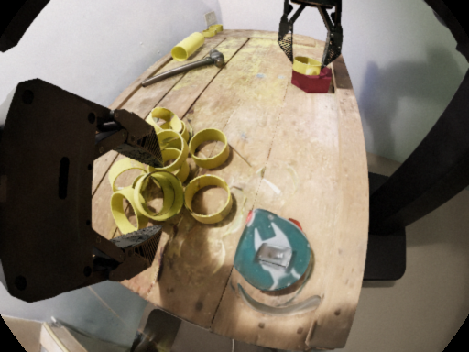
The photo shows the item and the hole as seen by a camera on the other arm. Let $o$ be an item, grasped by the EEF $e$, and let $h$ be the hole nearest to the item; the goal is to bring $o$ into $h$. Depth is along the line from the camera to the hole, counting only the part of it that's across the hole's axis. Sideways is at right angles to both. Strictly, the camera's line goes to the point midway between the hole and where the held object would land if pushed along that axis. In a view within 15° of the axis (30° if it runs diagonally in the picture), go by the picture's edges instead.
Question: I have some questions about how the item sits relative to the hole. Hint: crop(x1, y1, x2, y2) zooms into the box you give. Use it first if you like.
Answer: crop(270, 40, 370, 140)
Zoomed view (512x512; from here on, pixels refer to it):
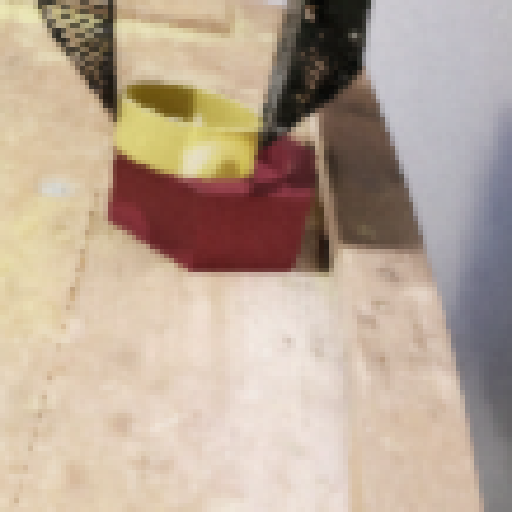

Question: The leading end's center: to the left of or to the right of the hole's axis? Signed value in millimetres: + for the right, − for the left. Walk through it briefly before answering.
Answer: Leading end at x=183, y=153, hole at x=221, y=146
Gap along the axis ≈ 4.5 mm
Pushed straight in, it lands at x=182, y=164
Its miss has a component of 35.7 px to the left
Scale that way ≈ 2.64 px/mm
Offset = 35.7 / 2.64 = 13.5 mm
Answer: -13.5

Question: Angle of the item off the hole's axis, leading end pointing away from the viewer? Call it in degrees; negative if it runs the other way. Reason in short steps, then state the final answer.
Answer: If it were straight, the item would be seen about 65° from end-on
It's seen about 69° from end-on
Its rear end leans 69 - 65 = 4° away from the viewer, so its leading end points toward the viewer
Answer: -4

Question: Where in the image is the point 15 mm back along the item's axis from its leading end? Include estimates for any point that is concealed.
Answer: x=189, y=117

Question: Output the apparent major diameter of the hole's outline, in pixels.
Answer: 147

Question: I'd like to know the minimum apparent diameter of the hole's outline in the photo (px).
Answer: 56

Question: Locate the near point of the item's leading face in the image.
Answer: x=178, y=178

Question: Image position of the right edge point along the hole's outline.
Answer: x=292, y=164

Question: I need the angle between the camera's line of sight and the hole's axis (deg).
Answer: 66

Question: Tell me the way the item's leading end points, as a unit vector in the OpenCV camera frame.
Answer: [0.05, 0.57, 0.82]

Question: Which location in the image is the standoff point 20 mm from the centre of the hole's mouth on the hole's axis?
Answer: x=228, y=102

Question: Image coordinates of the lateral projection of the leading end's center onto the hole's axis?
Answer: x=222, y=136
